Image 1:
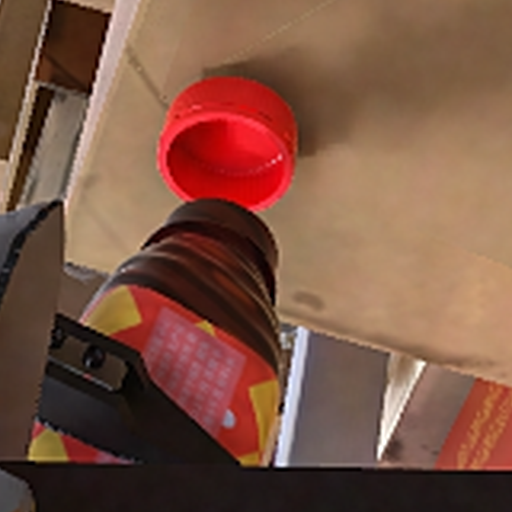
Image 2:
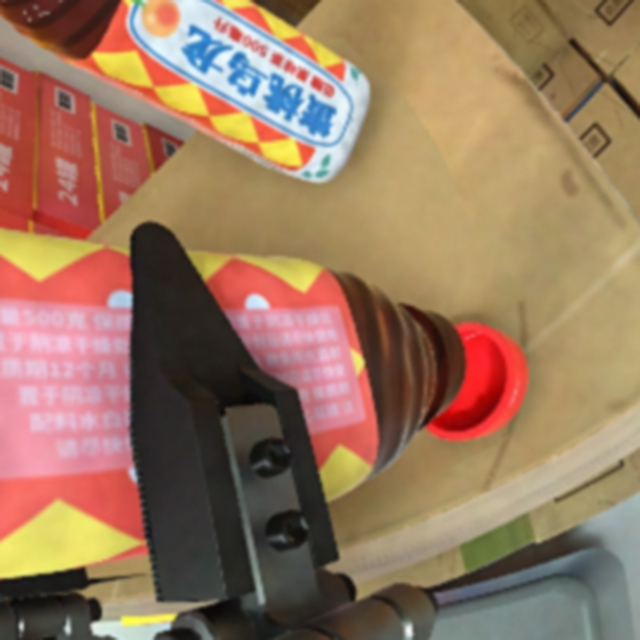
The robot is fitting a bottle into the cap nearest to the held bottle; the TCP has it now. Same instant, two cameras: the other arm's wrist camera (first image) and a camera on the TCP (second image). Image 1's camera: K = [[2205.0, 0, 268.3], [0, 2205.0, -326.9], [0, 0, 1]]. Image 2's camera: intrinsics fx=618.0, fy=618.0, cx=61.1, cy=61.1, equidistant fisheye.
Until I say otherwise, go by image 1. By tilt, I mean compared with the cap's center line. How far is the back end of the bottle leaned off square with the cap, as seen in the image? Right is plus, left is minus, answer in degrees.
-8°

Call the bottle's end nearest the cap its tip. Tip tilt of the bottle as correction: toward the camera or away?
As correction, the tip should be tilted 9° toward the camera.

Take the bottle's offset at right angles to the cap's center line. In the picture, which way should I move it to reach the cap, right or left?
left

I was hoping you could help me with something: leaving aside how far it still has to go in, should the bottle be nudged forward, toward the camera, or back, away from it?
forward

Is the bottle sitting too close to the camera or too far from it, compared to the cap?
Too far
